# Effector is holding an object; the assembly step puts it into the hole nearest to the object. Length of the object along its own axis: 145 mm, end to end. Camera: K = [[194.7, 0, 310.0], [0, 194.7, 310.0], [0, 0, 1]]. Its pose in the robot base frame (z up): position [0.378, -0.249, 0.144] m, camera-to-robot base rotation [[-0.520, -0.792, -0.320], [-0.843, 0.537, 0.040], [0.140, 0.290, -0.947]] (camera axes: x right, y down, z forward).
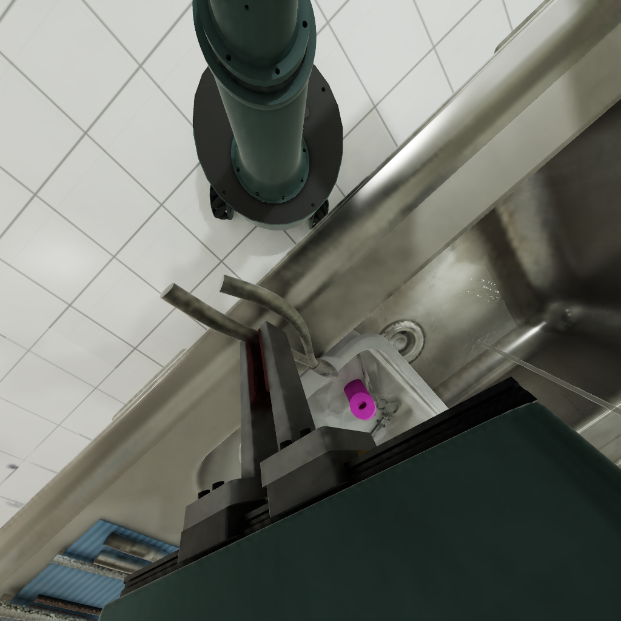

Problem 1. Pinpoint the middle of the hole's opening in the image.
(361, 405)
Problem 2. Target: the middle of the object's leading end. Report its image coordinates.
(335, 375)
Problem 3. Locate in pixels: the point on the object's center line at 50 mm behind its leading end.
(302, 357)
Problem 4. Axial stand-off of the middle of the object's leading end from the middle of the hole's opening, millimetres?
Can't tell exactly when looking along the axis: about 136 to 169 mm. A look from the side would help.
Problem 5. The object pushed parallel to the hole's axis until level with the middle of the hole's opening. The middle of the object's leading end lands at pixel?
(361, 400)
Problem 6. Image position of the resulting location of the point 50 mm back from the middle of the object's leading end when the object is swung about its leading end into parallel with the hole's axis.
(316, 356)
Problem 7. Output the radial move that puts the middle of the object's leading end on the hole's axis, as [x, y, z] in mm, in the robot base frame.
[-2.7, 2.9, 4.5]
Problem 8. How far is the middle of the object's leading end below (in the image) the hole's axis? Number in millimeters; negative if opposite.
-6
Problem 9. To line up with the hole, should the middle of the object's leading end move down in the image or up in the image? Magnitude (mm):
Down, 6 mm
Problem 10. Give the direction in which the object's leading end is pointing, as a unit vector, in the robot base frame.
[-0.90, -0.20, -0.40]
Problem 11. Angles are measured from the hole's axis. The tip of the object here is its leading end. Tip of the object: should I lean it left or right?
Left.
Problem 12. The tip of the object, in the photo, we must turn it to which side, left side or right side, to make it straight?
left
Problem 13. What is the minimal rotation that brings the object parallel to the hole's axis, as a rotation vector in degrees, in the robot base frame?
[6, -8, -10]
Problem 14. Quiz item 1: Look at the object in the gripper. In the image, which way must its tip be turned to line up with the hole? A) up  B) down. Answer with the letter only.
A
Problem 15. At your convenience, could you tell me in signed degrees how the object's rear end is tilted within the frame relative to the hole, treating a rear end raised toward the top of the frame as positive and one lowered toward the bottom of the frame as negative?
+2°
